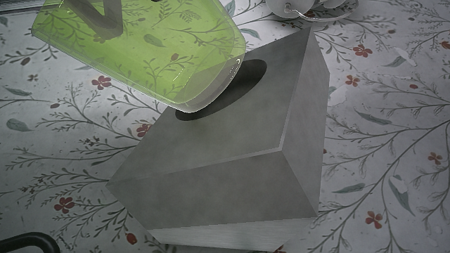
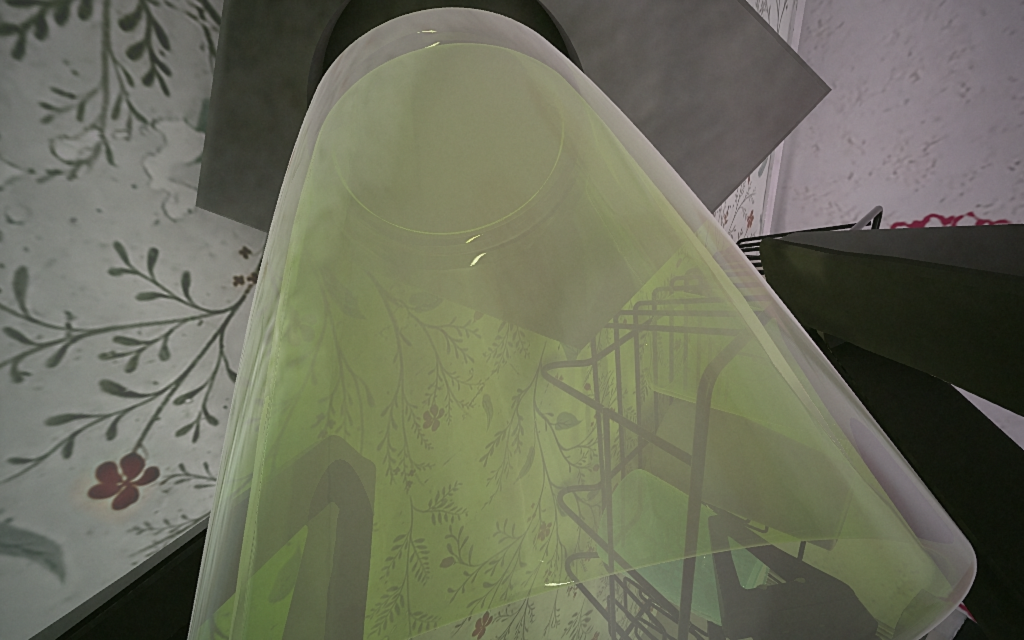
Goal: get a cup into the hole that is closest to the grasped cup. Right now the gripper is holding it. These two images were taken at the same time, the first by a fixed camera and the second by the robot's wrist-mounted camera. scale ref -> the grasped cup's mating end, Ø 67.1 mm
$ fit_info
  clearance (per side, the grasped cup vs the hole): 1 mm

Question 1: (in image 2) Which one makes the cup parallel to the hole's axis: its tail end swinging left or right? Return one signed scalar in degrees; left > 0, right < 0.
9

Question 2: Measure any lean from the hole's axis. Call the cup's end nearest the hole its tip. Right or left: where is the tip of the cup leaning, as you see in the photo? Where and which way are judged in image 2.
left

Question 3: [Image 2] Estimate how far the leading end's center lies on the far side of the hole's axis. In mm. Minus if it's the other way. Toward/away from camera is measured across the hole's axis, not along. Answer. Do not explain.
-1

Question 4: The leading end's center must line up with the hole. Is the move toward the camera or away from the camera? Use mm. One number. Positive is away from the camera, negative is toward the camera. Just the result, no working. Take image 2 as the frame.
1

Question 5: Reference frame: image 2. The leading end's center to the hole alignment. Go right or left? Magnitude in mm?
0 mm

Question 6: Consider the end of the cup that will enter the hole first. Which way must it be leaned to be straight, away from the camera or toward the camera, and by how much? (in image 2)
Away from the camera, 18°

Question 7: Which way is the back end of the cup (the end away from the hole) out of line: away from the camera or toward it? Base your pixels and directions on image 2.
Away from the camera

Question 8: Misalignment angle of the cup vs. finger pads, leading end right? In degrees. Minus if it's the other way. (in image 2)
0
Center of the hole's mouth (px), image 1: [219, 87]
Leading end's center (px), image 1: [212, 73]
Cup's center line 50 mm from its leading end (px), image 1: [148, 21]
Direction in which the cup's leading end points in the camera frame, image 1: [0.70, 0.51, 0.51]
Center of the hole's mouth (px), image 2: [455, 140]
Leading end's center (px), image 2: [454, 154]
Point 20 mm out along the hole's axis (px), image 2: [456, 173]
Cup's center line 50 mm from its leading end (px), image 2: [501, 343]
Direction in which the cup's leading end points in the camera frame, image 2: [-0.23, -0.85, 0.46]
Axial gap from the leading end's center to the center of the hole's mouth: 11 mm
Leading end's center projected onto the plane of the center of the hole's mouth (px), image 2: [453, 137]
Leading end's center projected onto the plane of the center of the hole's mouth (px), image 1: [220, 87]

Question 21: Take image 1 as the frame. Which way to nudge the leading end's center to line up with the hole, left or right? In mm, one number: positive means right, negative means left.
-1

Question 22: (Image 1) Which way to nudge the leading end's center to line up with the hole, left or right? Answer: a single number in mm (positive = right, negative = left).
-1
